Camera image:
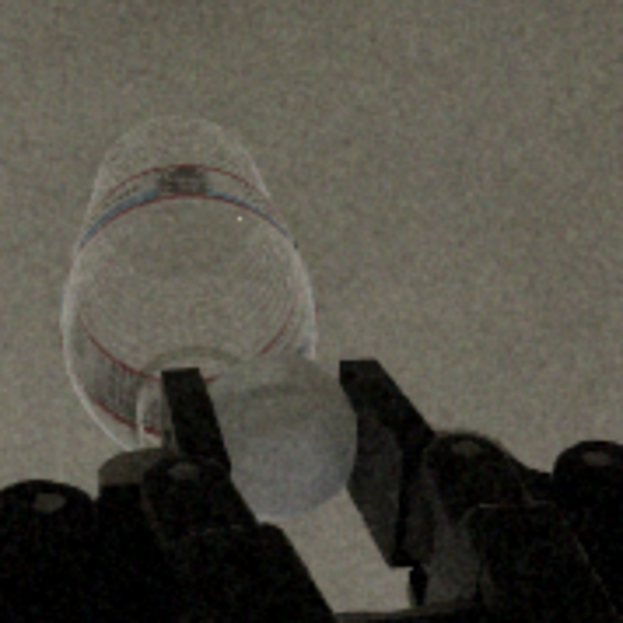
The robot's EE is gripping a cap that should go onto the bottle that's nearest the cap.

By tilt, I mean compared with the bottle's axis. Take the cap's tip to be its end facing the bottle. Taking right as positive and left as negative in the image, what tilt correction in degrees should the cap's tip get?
4.6°
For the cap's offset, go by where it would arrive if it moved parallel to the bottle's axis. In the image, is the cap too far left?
No
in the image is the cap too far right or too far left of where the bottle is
too far right
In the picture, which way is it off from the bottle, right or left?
right
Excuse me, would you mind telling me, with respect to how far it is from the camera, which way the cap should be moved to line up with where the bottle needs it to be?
Farther from the camera
